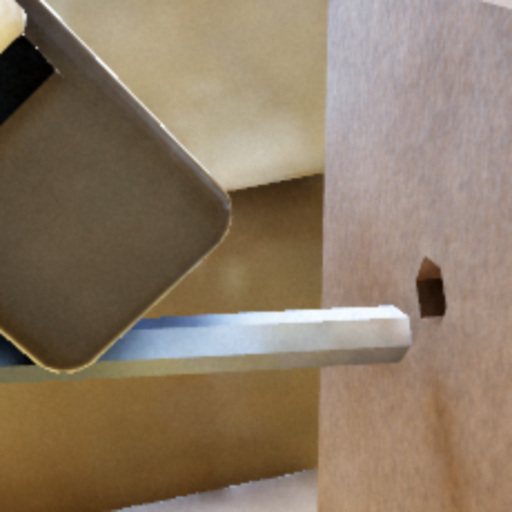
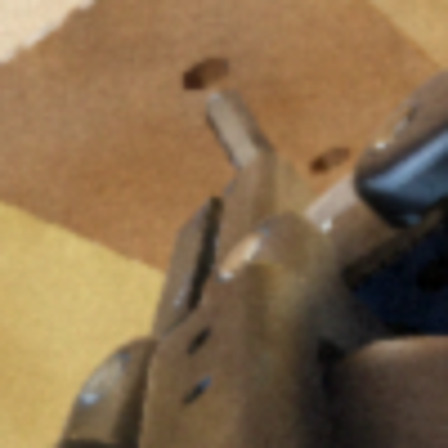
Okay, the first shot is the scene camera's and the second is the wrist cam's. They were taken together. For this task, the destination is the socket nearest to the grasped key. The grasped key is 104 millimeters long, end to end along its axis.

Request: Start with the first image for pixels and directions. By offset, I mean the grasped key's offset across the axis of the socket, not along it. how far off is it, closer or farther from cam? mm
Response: farther, 3 mm
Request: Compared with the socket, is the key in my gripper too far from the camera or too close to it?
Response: It's too far from the camera.
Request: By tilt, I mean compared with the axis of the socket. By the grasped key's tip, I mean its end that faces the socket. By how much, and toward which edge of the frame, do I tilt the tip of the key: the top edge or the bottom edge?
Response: 3° toward the top edge
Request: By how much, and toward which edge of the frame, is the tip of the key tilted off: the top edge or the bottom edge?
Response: 3° toward the bottom edge
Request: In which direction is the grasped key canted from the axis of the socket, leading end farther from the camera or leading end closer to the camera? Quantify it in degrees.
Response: 9° farther
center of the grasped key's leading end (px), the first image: (398, 334)
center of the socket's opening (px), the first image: (430, 294)
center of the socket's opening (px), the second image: (205, 74)
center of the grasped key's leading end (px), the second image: (220, 103)
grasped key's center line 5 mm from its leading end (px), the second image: (238, 132)
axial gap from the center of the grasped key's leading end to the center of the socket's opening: 2 mm
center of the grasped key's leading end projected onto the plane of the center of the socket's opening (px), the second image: (213, 89)
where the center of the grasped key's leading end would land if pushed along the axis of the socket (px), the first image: (423, 331)
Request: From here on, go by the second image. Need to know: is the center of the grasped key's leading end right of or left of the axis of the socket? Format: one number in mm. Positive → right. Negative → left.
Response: 0
